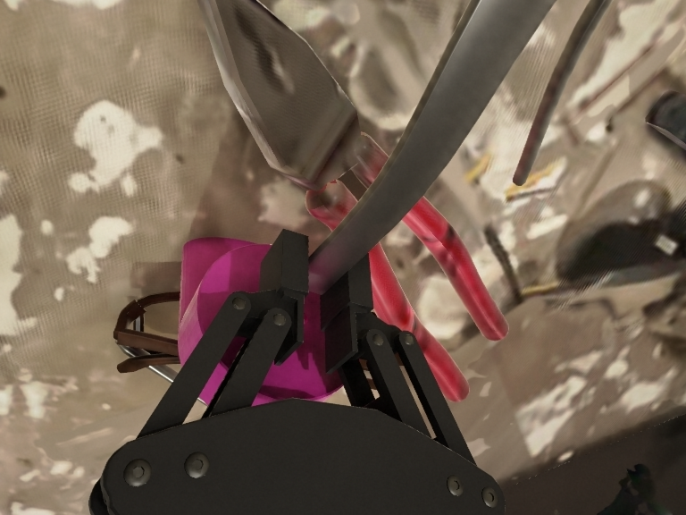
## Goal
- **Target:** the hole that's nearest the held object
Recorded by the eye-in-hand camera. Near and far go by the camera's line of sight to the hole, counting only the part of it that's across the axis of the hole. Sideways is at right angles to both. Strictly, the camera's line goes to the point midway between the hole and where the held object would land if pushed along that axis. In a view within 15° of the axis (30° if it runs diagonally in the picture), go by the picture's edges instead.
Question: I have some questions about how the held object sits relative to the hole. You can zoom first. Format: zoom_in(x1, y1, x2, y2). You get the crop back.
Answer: zoom_in(200, 160, 390, 350)
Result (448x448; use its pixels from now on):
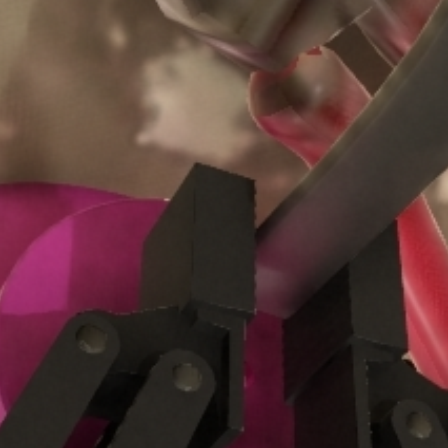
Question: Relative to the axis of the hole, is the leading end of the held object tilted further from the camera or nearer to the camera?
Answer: further
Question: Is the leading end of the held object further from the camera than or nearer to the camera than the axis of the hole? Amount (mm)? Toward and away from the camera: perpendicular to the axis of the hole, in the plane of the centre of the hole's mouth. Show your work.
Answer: Leading end at (251, 299), hole at (204, 365)
Gap along the axis ≈ 12.4 mm
Pushed straight in, it lands at (212, 348)
Its miss has a component of 18.1 px further from the camera
Scale that way ≈ 5.78 px/mm
Offset = 18.1 / 5.78 = 3.1 mm
Final answer: 3.1 mm further
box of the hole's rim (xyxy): [154, 340, 253, 389]
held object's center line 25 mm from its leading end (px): (330, 198)
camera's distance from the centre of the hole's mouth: 15.7 cm
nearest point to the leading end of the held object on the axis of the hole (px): (243, 316)
